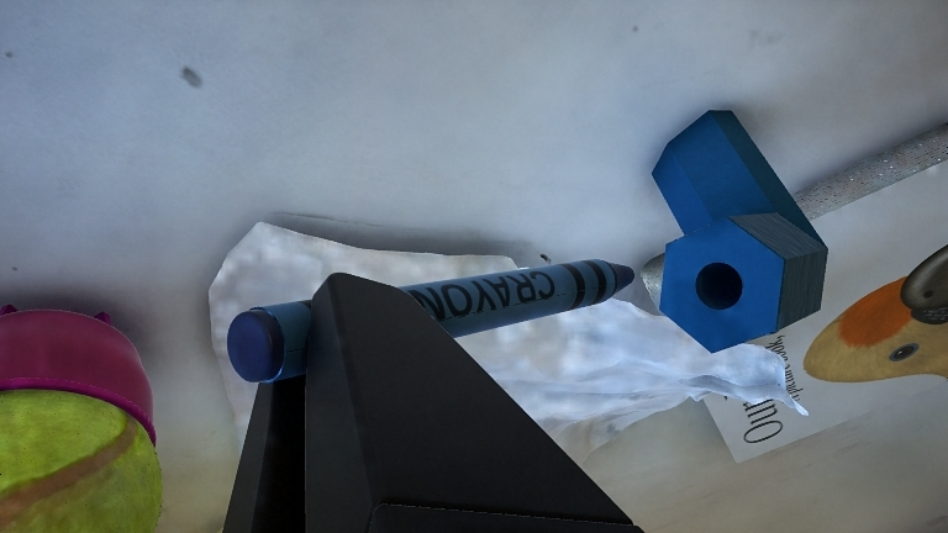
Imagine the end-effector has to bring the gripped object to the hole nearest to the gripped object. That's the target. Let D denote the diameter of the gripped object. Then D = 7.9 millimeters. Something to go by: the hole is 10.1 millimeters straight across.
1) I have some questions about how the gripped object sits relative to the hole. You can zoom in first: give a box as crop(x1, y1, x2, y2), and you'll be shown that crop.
crop(550, 140, 820, 410)
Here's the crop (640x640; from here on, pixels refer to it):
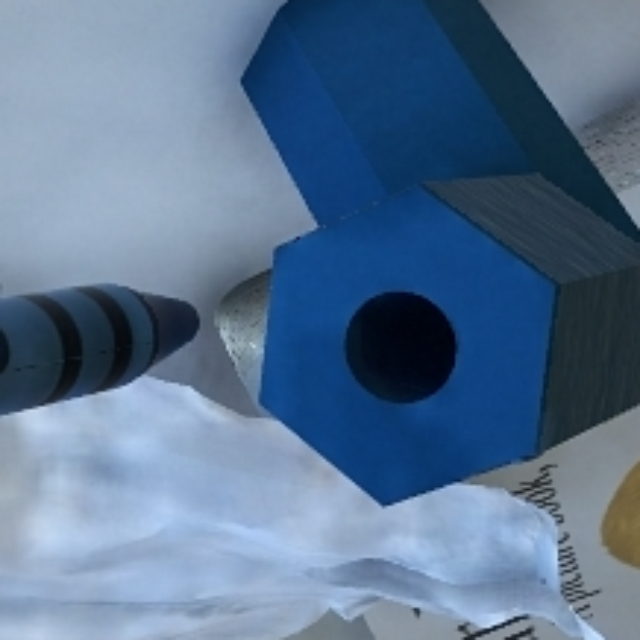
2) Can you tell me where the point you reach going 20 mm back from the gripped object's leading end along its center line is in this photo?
(53, 346)
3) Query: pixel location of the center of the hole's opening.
(399, 347)
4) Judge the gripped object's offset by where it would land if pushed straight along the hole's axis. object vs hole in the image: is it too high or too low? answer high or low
high
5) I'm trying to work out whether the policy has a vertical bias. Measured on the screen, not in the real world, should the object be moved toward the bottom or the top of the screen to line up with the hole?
Bottom
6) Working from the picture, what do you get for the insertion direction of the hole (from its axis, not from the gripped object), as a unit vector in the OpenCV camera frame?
[0.59, -0.08, 0.80]
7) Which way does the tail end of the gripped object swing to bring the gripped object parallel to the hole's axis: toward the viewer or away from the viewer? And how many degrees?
Toward, 1 deg
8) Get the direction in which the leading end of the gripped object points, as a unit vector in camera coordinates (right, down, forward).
[0.60, -0.08, 0.79]
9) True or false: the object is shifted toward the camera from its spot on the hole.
False
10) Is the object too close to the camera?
No.
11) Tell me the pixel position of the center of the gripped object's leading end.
(181, 321)
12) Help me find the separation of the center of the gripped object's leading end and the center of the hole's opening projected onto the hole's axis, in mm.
29.2 mm
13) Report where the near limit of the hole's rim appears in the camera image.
(454, 335)
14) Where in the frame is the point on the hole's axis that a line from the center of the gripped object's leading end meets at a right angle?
(268, 383)
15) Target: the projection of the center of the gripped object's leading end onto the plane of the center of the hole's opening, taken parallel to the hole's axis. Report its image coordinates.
(321, 294)
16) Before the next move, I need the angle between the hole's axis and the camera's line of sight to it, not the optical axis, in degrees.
20 deg
